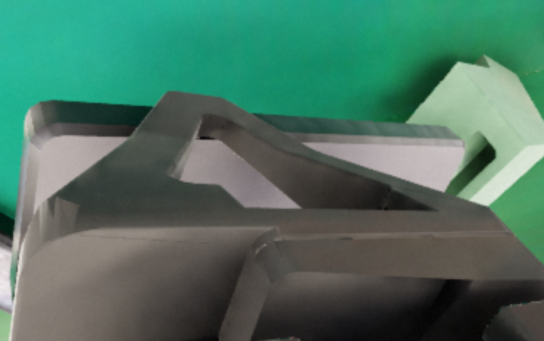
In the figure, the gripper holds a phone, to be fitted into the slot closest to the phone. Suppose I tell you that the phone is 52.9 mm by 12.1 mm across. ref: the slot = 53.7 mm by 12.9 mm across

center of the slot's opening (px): (442, 186)
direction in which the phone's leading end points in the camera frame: [0.76, 0.01, 0.65]
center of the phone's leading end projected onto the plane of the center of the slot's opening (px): (449, 191)

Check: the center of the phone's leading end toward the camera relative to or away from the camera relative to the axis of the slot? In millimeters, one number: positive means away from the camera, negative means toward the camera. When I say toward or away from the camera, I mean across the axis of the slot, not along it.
-2.9

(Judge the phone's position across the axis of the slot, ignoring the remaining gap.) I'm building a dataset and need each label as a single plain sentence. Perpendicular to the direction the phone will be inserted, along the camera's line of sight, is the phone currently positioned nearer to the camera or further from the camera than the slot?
It is positioned nearer to the camera.

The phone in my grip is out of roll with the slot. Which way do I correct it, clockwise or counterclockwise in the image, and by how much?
Clockwise, by 15°.

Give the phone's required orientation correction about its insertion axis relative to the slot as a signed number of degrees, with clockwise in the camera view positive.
15°

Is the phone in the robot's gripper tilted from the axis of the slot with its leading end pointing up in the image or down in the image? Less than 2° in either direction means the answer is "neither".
down

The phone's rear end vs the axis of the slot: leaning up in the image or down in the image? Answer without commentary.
up

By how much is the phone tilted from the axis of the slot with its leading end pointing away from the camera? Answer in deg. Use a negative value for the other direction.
-10
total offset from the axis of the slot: 3.6 mm
